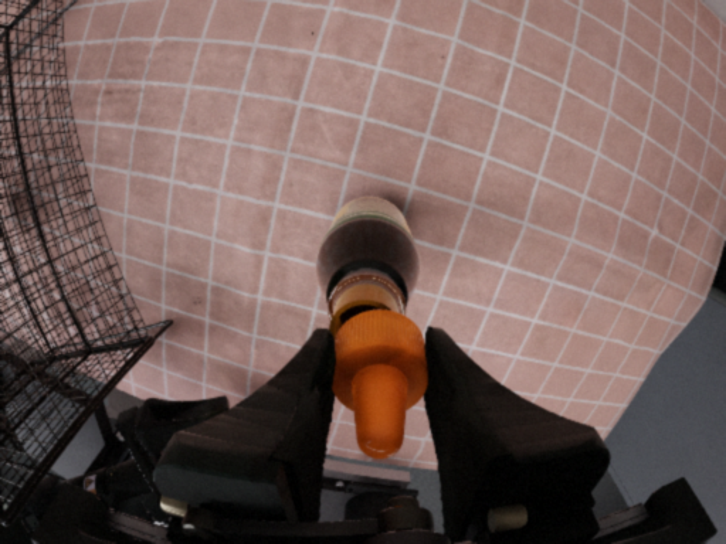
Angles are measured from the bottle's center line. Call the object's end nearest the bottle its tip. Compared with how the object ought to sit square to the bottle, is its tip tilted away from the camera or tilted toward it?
Toward it

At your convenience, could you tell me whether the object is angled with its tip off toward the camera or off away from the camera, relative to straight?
Toward

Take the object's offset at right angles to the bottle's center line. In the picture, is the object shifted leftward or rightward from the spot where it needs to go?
It's shifted rightward.

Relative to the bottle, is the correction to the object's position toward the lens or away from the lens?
Toward the lens

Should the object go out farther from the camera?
No
